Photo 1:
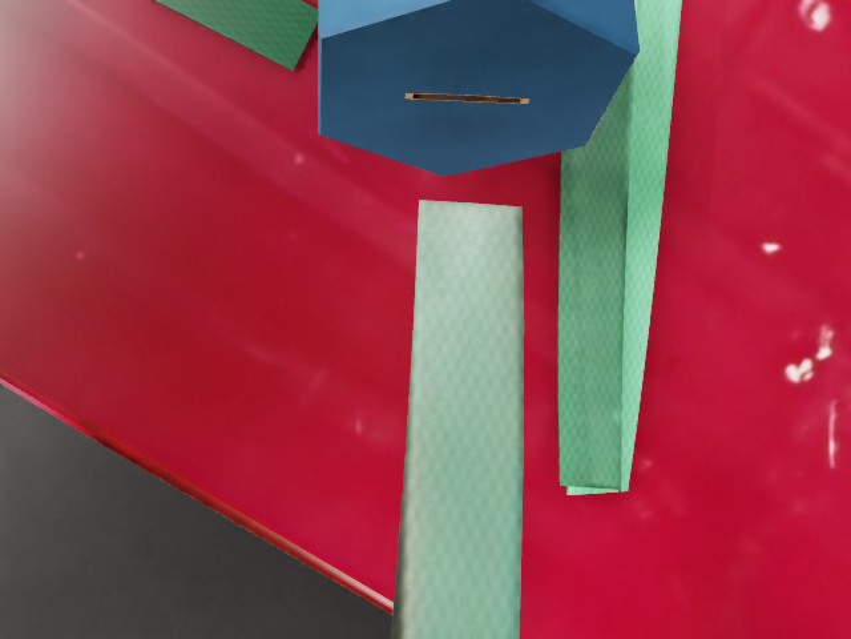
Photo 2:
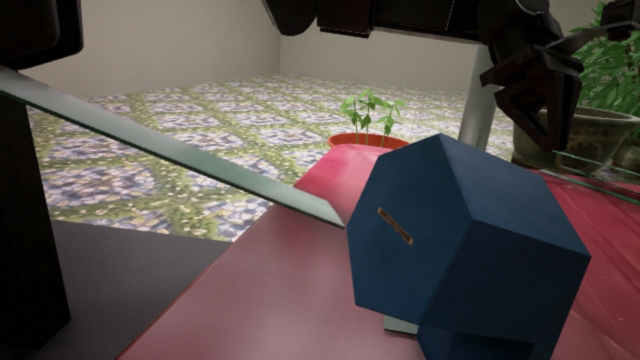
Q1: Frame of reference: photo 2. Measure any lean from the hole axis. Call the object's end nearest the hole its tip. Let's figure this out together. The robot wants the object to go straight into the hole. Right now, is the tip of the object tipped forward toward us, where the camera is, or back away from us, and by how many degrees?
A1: Forward toward us, 4 degrees.
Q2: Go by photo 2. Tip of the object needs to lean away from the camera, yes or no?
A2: Yes
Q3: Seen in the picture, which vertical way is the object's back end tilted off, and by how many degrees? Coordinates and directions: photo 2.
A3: Up, 7°
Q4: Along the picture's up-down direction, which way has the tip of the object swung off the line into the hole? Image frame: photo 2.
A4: Downward
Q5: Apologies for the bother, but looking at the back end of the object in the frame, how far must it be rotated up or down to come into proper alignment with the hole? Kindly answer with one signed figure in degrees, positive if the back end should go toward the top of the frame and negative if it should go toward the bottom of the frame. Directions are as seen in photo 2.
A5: -7°
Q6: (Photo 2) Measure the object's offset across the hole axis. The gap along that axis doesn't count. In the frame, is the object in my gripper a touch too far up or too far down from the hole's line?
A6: down
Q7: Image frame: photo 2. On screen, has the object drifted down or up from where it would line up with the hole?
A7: Down
